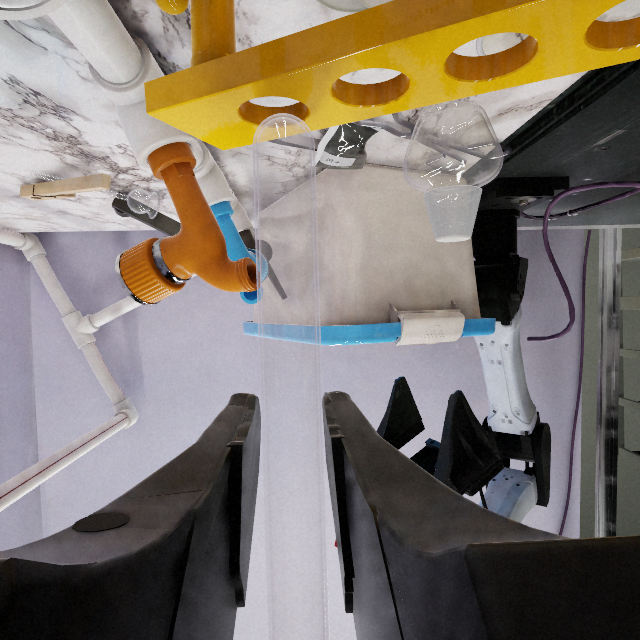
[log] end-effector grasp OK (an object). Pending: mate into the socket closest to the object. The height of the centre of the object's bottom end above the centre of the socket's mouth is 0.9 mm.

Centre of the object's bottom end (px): [282, 116]
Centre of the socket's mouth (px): [274, 113]
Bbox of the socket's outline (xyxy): [238, 96, 308, 127]
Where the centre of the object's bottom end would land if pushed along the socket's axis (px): [282, 113]
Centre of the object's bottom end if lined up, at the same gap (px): [274, 116]
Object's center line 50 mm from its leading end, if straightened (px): [287, 275]
